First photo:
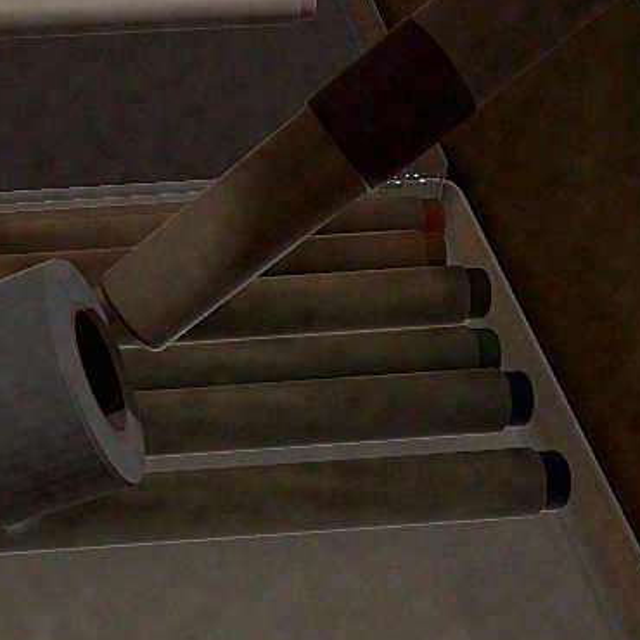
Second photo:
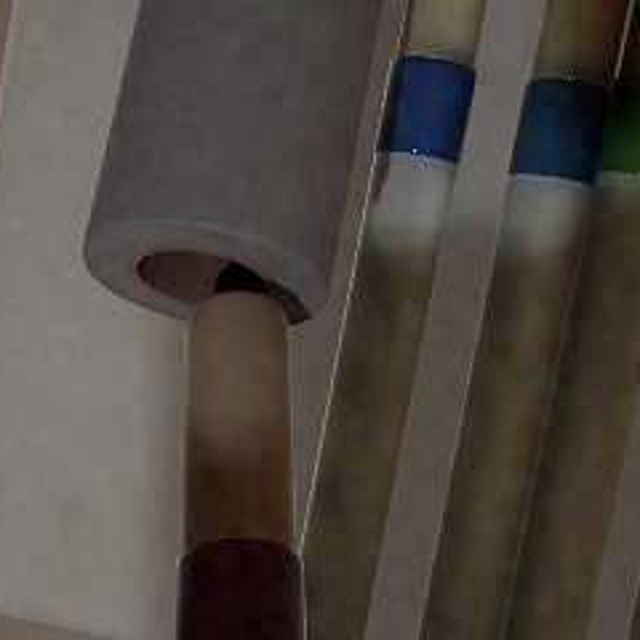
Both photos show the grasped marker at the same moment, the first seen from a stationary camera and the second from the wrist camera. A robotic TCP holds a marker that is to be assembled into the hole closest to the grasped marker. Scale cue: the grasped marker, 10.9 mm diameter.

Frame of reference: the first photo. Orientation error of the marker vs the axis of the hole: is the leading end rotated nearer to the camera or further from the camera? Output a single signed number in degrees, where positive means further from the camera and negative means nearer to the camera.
1

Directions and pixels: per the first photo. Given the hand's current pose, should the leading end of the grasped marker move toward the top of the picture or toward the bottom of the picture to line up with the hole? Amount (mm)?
4.3 mm down

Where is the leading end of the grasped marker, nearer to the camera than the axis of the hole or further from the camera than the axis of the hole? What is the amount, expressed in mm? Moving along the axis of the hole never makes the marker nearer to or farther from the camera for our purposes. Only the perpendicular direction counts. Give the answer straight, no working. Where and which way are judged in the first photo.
1.6 mm further

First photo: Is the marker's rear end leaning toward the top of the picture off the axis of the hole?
Yes
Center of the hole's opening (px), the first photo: (101, 371)
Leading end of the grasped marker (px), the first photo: (126, 317)
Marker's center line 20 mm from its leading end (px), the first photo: (284, 190)
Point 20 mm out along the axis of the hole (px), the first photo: (289, 305)
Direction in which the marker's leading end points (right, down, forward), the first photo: [-0.77, 0.58, 0.28]
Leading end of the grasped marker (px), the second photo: (236, 317)
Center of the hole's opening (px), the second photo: (202, 281)
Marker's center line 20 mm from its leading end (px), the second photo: (238, 501)
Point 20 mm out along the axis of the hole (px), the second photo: (162, 475)
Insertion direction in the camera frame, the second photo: [0.20, -0.95, 0.24]
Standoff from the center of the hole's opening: 4.0 mm
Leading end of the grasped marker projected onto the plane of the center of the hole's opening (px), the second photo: (244, 279)
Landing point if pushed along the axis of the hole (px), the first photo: (90, 330)

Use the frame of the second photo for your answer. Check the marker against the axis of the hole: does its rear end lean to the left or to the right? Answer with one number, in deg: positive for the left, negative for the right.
-10
